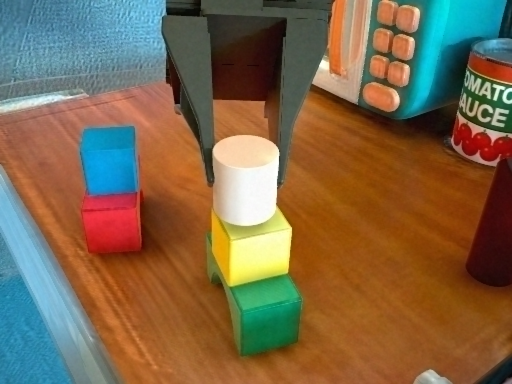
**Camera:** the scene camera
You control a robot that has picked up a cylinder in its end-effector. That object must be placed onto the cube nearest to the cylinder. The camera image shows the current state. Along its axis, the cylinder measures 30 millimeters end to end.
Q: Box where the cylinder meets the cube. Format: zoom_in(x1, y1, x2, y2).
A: zoom_in(190, 100, 360, 270)
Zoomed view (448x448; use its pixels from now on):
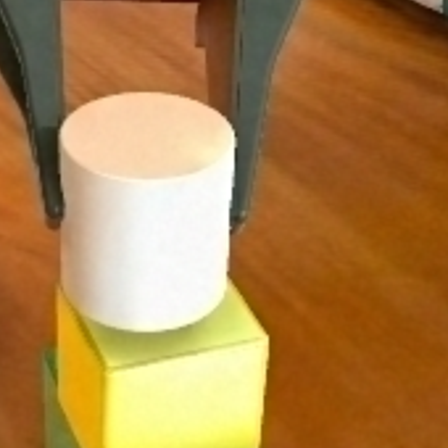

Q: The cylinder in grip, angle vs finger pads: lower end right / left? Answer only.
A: Right

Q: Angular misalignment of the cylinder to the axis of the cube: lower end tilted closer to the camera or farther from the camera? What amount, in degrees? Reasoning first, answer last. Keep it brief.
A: Lower end at (144, 282)
20 mm back along its center line: (146, 184)
If it were straight, that would be at (146, 183)
The difference has a component of 1.4 px closer to the camera
At about 3.1 px/mm, that's 1.4 / 3.1 = 0.5 mm
Its rear end leans asin(0.5 / 20) = 1° that way, so its lower end points farther from the camera
Answer: 1 deg farther

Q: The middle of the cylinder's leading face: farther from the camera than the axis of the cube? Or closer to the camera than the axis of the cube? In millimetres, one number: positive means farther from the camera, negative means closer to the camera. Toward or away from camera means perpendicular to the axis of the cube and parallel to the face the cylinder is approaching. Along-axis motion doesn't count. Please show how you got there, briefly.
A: Lower end at (144, 282), cube at (161, 307)
Gap along the axis ≈ 5.8 mm
Pushed straight on, it lands at (143, 309)
Its miss has a component of 2.1 px closer to the camera
Scale that way ≈ 3.33 px/mm
Offset = 2.1 / 3.33 = 0.6 mm
Answer: -0.6

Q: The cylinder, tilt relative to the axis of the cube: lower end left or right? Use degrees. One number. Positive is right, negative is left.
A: 0

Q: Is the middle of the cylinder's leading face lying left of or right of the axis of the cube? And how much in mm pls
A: 3.2 mm left

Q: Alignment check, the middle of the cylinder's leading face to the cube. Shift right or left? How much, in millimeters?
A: 3.2 mm right

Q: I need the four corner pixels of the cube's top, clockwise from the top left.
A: (53, 277), (212, 248), (275, 338), (104, 374)

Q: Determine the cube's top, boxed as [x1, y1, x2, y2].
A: [53, 248, 275, 374]

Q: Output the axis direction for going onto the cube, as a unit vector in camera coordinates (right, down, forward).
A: [-0.03, 0.83, 0.55]

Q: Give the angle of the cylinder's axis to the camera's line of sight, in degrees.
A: 54

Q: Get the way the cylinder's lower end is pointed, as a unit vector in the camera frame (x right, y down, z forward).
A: [-0.03, 0.82, 0.57]

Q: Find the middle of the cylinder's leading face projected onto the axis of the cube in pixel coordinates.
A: (162, 280)
